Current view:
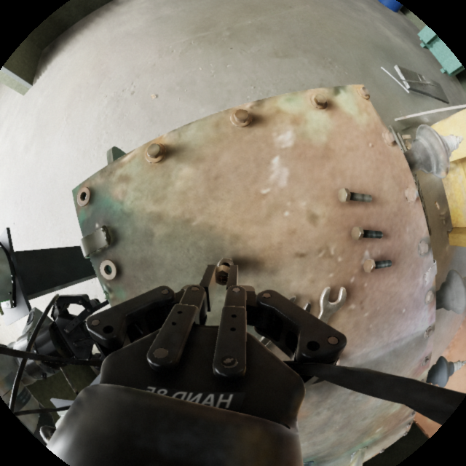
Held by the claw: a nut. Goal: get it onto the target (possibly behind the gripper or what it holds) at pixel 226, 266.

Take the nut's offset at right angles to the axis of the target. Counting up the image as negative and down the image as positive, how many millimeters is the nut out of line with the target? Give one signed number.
+1.7 mm

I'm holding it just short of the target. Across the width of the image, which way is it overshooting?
To the left.

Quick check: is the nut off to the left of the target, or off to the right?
It's off to the left.

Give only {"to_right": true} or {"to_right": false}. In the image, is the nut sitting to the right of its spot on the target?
{"to_right": false}

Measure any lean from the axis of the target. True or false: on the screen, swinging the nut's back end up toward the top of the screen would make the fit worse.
False

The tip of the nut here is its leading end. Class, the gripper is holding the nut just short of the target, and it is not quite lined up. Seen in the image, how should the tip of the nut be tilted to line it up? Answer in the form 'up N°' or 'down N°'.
down 27°

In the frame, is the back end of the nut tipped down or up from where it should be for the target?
down
